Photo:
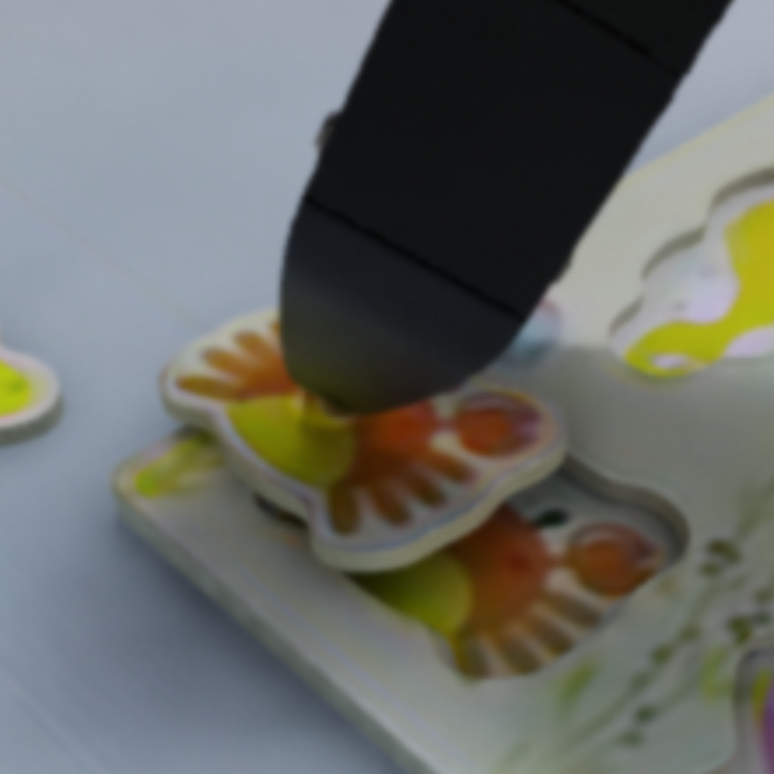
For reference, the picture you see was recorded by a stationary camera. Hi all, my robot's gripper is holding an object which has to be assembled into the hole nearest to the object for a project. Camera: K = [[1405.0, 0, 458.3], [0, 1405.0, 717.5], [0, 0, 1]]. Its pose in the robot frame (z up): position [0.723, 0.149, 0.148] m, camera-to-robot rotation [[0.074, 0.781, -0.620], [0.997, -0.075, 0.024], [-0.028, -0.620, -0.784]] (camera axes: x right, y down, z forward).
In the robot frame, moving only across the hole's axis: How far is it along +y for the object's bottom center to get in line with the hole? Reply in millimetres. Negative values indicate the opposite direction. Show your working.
Move right ≈ 15.1 mm, along [0.01, 1.00, 0.00]
Move farther from the camera ≈ -17.9 mm, along [-1.00, 0.01, 0.00]
y: 15.1 × 1.0 + -17.9 × 0.01 = 14.9 mm
=> 14.9
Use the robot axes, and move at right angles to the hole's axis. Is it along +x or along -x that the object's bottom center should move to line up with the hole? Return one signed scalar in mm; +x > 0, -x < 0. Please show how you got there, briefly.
Move right ≈ 15.1 mm, along [0.01, 1.00, 0.00]
Move farther from the camera ≈ -17.9 mm, along [-1.00, 0.01, 0.00]
x: 15.1 × 0.01 + -17.9 × -1.0 = 18.1 mm
=> 18.1
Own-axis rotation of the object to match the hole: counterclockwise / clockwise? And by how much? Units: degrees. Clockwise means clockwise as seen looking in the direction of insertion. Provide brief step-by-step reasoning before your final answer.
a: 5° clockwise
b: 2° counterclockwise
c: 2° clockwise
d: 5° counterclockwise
Across its bottom, its midline runs from (240, 482) to (472, 361)
Matched to the hole, that would run from (243, 486) to (469, 358)
So it's rolled about 2° clockwise
=> b
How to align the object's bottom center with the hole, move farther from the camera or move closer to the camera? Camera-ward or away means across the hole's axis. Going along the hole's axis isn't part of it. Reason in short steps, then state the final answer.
Bottom at (360, 419), hole at (468, 507)
Gap along the axis ≈ 2.7 mm
Pushed straight in, it lands at (362, 433)
Its miss has a component of 80.8 px farther from the camera
Scale that way ≈ 4.5 px/mm
Offset = 80.8 / 4.5 = 18.0 mm
=> Closer
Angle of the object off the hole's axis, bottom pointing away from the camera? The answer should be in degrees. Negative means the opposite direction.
0
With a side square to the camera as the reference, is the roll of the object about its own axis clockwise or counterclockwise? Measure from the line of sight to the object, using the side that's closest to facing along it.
Counterclockwise
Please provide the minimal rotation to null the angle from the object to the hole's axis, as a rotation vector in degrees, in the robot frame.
[0, 0, 0]
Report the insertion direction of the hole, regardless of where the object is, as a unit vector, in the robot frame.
[0.00, 0.00, -1.00]
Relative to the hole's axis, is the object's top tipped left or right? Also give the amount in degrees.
0°
